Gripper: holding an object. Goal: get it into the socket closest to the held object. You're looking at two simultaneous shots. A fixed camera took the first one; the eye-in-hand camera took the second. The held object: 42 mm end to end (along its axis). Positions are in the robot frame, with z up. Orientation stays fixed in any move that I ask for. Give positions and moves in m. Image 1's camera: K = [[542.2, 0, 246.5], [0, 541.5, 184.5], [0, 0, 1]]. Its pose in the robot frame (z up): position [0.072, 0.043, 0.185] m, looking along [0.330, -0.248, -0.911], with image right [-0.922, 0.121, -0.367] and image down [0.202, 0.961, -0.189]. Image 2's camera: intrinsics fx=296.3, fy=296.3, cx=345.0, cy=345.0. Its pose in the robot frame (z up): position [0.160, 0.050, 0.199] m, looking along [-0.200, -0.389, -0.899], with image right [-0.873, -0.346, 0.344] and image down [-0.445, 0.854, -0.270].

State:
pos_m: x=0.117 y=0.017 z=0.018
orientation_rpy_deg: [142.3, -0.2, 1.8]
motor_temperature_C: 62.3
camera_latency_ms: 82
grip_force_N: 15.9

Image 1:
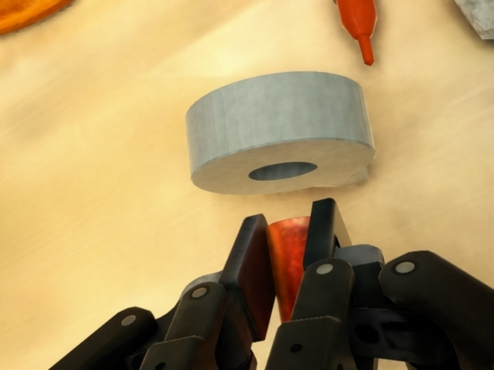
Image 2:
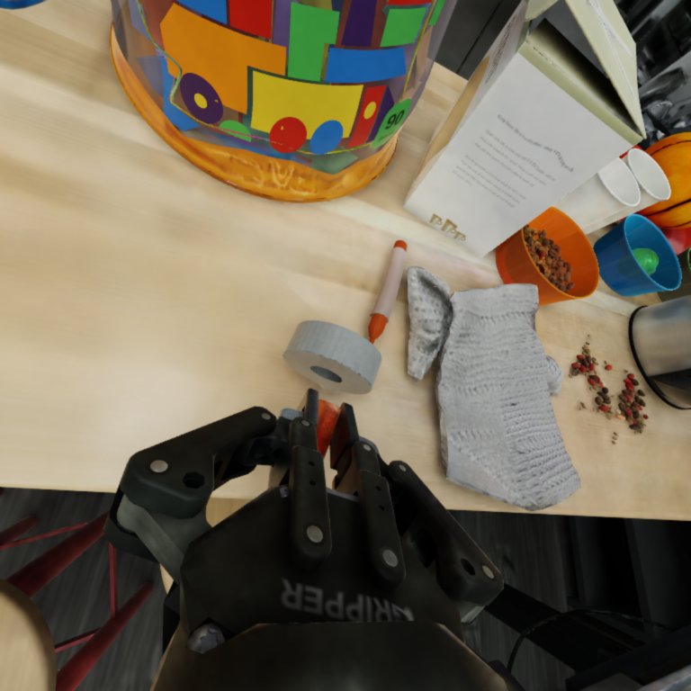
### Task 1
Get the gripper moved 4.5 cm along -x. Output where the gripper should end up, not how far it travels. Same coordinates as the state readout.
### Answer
x=0.072 y=0.017 z=0.018
